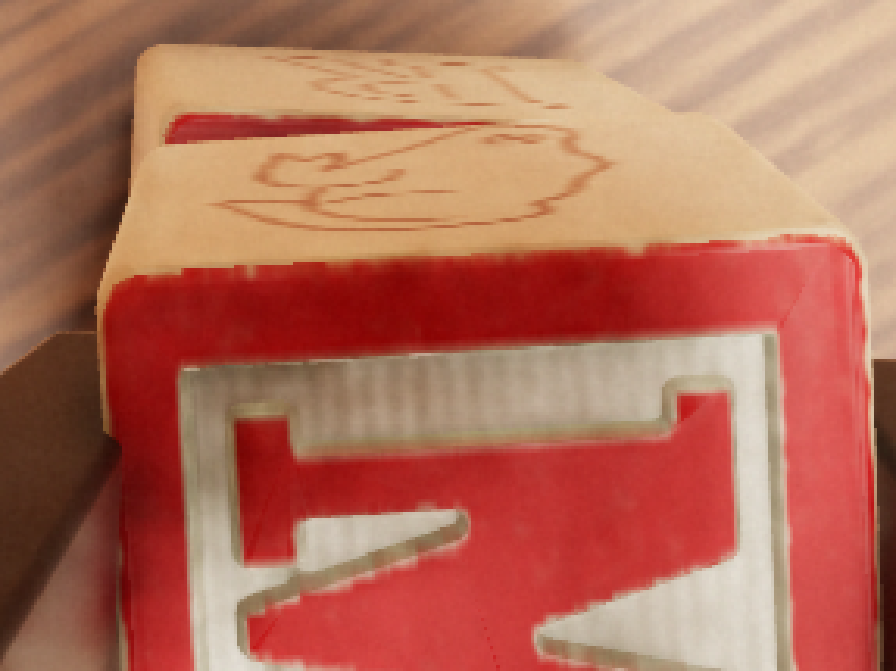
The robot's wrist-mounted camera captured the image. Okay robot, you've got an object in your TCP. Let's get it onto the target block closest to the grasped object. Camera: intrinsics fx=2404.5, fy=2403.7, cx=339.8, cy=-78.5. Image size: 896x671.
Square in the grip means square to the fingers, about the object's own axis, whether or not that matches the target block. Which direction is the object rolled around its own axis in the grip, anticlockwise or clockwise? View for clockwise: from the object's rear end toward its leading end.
anticlockwise
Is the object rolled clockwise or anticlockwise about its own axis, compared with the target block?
anticlockwise
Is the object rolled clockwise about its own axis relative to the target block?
no
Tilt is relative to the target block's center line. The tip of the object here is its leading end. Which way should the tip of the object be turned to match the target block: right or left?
Left
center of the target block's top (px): [428, 396]
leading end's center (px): [447, 415]
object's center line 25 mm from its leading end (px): [490, 585]
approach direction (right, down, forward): [-0.13, -0.06, 0.99]
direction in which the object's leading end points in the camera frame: [-0.03, -0.07, 1.00]
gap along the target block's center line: 5 mm
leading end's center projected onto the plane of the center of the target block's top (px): [432, 392]
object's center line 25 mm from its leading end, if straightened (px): [551, 579]
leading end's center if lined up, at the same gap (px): [443, 420]
